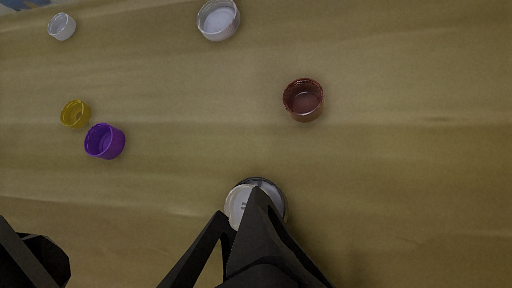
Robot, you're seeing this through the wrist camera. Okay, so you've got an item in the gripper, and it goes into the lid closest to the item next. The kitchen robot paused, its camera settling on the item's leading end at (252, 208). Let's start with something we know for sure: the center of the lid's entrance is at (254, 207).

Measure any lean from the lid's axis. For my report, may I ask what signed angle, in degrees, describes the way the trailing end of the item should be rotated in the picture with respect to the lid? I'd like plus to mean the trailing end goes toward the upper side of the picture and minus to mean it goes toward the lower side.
+5°
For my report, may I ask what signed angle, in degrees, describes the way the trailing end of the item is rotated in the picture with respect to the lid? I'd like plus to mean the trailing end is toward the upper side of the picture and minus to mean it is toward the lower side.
-5°
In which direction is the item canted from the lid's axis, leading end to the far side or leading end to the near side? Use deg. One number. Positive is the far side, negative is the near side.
-9
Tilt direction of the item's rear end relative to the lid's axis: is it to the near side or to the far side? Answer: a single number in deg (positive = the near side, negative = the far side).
-9
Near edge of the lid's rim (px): (283, 213)
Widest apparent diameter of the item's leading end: 46 px
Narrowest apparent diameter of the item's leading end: 40 px
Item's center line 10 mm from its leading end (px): (244, 208)
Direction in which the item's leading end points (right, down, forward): [0.45, 0.19, 0.87]
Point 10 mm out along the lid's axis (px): (249, 207)
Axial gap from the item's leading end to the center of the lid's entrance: 4.9 mm
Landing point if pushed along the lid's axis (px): (254, 208)
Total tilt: 10°
